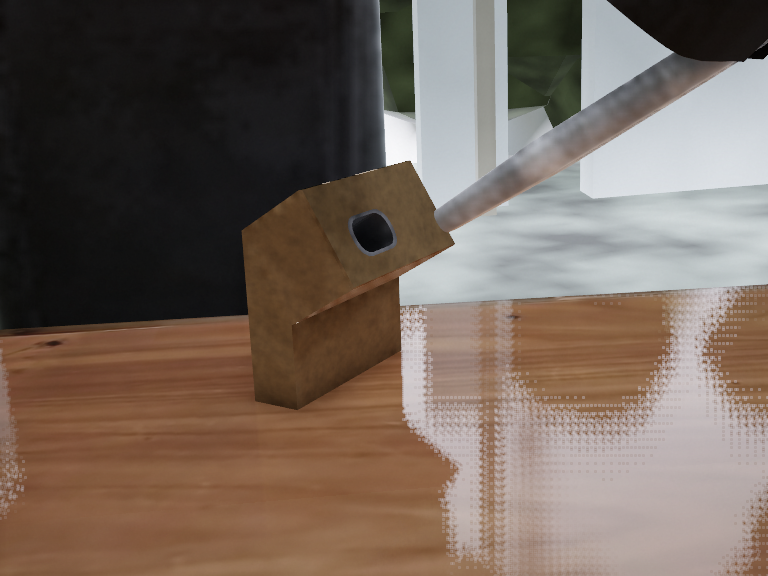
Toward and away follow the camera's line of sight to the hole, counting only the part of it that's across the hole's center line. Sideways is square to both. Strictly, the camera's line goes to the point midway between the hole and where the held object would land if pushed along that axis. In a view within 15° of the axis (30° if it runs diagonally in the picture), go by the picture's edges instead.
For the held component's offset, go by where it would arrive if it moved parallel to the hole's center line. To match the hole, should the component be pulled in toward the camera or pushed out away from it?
Pulled in

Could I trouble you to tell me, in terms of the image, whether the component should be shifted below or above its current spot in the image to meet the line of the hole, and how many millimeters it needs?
Above, 6.4 mm

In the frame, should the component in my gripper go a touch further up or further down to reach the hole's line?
up

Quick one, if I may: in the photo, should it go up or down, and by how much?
Up, 6.4 mm
